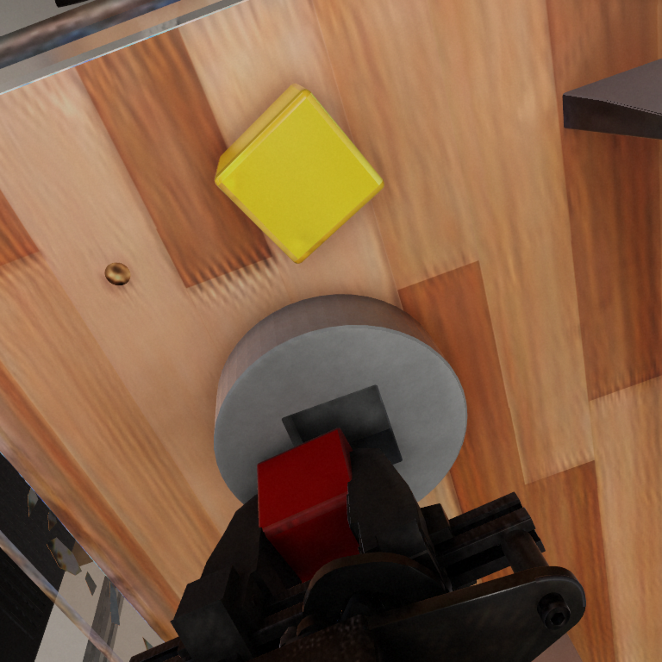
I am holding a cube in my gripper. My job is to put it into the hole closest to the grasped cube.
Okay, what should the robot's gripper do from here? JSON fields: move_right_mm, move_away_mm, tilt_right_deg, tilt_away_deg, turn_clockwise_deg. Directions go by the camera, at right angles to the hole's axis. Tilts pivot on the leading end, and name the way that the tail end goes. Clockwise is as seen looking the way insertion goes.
{"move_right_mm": 10.9, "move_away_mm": -10.2, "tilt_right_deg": 0, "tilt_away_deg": -1, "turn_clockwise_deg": 6}
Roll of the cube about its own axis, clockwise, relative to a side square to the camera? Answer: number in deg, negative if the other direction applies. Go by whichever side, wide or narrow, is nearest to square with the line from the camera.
-17.1
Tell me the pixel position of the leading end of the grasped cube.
[317, 474]
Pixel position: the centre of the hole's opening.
[344, 440]
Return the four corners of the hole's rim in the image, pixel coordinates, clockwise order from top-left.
[280, 418], [376, 383], [403, 460], [315, 491]
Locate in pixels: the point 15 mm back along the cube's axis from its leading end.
[323, 510]
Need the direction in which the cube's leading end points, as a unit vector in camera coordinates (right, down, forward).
[-0.14, -0.47, 0.87]
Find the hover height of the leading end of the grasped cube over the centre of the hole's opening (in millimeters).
1
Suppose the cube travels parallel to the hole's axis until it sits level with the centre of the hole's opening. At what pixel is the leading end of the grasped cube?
[316, 472]
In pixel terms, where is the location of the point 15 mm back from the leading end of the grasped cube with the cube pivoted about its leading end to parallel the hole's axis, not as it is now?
[323, 509]
